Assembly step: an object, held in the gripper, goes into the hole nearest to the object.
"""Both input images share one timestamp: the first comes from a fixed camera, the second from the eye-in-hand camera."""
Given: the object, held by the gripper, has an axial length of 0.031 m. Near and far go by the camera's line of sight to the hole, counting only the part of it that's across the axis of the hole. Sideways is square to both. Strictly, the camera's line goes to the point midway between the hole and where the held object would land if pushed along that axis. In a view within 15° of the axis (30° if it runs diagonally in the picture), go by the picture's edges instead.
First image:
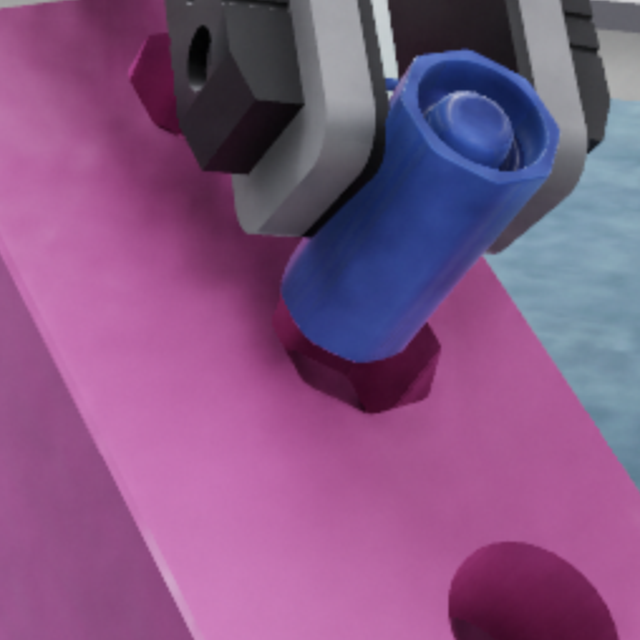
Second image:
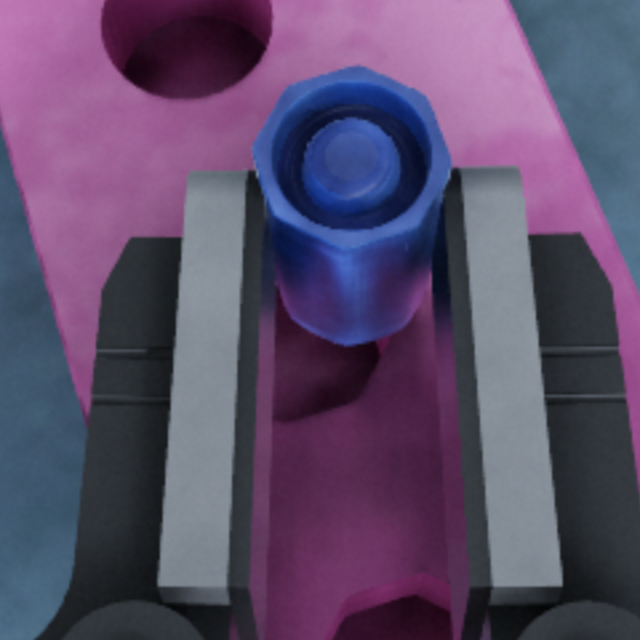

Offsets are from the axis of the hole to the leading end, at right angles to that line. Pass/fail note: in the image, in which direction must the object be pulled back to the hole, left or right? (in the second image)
Left
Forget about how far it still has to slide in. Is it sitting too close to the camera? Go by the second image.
No
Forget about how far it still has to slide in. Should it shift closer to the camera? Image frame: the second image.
Yes
